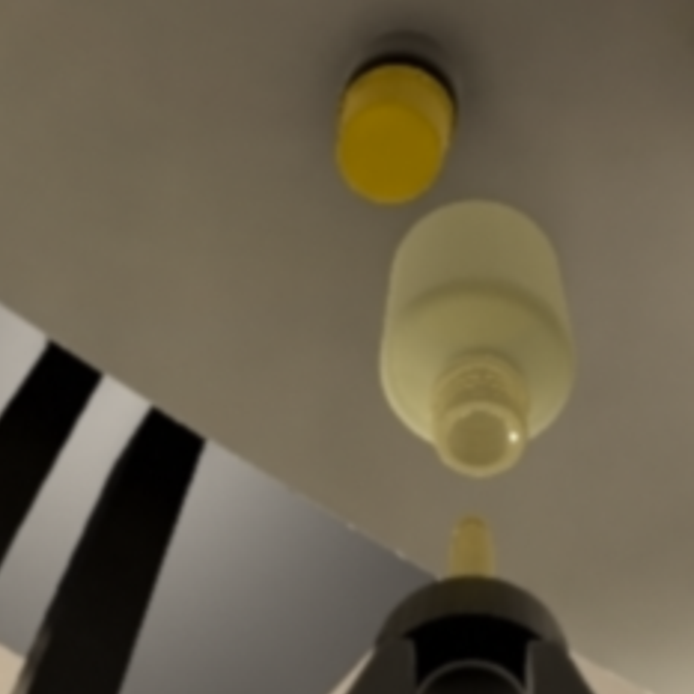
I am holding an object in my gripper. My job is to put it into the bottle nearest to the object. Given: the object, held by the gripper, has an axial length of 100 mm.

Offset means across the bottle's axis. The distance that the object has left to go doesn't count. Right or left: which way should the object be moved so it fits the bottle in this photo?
right

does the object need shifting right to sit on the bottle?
yes

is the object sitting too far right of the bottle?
no

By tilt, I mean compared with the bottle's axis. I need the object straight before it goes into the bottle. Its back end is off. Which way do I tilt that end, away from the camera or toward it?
Away from the camera.

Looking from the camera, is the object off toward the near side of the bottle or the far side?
Far side

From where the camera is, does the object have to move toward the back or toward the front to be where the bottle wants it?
front

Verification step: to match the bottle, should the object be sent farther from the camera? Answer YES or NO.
NO
